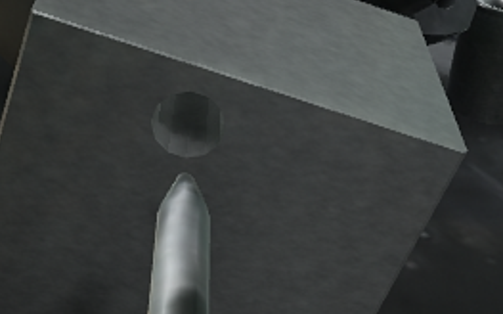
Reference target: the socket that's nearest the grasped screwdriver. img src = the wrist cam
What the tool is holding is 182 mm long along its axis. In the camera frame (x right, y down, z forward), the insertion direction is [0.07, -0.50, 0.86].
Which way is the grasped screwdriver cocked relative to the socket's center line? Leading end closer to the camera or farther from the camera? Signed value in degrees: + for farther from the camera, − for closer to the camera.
1.1
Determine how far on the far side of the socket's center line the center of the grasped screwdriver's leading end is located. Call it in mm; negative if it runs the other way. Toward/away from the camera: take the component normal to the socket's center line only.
-4.8
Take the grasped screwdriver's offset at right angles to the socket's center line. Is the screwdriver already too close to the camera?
Yes
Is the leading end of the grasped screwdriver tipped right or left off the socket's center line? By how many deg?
1.5 degrees left
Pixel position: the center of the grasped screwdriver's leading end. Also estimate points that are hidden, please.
[185, 179]
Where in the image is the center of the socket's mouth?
[188, 125]
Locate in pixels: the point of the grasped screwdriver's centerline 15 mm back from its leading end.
[182, 245]
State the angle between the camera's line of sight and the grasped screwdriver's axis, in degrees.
30.4
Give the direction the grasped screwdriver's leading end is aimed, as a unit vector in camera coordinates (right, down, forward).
[0.04, -0.49, 0.87]
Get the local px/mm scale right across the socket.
6.6
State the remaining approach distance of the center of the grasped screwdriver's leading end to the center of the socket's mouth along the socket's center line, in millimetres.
23.6 mm
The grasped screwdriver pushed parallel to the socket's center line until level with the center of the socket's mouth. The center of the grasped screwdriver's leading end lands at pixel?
[193, 97]
